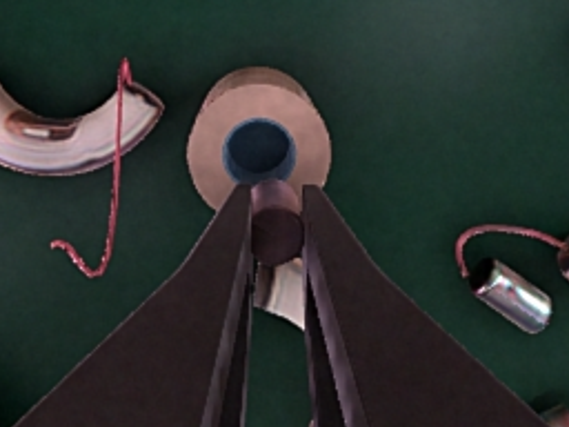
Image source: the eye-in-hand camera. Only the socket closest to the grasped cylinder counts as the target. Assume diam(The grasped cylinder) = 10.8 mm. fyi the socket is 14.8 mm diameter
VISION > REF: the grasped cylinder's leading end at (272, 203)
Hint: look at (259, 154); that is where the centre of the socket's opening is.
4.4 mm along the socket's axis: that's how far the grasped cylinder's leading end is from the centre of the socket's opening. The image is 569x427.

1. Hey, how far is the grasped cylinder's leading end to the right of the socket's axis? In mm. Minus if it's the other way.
1.9

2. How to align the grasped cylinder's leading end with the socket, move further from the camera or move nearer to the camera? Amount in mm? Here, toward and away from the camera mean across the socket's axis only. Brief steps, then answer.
Leading end at (272, 203), socket at (259, 154)
Gap along the axis ≈ 4.4 mm
Pushed straight in, it lands at (271, 196)
Its miss has a component of 42.5 px further from the camera
Scale that way ≈ 4.53 px/mm
Offset = 42.5 / 4.53 = 9.4 mm
Answer: Nearer, 9.4 mm
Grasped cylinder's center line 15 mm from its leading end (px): (275, 229)
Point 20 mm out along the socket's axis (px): (260, 183)
